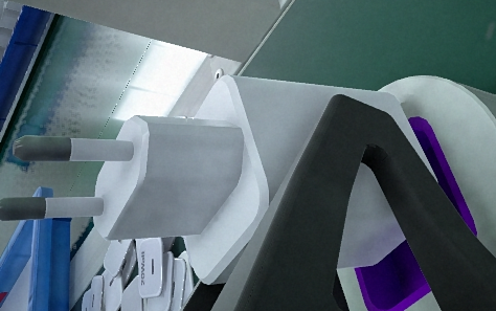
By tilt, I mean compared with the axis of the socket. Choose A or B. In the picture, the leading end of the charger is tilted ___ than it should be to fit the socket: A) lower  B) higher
B
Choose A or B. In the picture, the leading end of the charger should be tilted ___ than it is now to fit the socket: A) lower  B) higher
A
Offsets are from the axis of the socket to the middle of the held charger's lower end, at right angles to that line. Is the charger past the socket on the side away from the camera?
Yes
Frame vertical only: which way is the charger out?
Toward the top
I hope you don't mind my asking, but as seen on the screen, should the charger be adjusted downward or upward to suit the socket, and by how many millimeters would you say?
Downward, 8.4 mm
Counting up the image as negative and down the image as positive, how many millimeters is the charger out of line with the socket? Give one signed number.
-8.4 mm
